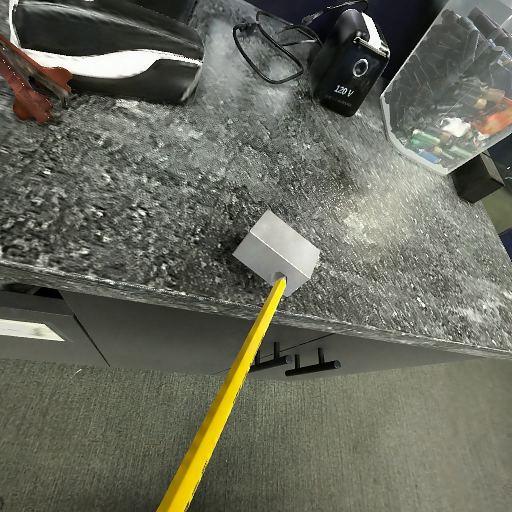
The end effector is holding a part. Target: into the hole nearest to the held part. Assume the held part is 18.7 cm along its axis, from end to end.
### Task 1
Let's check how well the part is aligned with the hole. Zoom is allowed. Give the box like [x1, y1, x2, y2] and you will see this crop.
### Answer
[230, 250, 330, 350]
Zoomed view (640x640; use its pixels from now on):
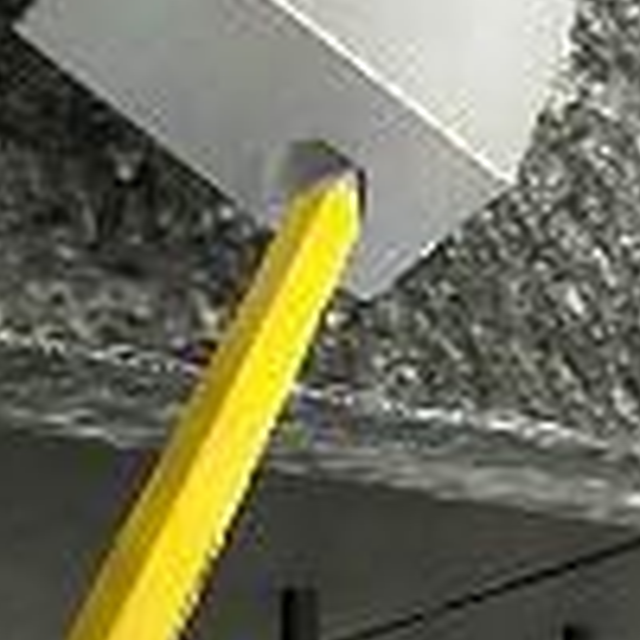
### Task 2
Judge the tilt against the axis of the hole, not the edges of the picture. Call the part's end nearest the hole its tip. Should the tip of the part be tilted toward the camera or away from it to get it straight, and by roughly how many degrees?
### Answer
Toward the camera, 10°
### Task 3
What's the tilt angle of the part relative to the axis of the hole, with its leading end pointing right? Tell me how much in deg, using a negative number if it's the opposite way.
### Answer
0
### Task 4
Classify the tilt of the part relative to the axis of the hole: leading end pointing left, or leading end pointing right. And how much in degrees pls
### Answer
0 degrees
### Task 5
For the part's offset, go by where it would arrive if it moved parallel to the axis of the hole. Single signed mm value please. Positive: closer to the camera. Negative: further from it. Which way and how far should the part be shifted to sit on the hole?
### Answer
-6
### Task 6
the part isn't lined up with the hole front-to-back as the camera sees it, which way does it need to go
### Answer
back, away from the camera
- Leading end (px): (349, 168)
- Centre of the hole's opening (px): (314, 184)
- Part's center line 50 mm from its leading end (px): (216, 444)
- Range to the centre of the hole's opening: 19.5 cm
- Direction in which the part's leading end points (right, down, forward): [0.32, -0.41, 0.85]
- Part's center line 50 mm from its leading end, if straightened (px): (183, 505)
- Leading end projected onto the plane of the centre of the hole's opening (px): (354, 158)
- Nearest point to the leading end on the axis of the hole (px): (309, 194)
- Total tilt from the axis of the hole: 10 degrees
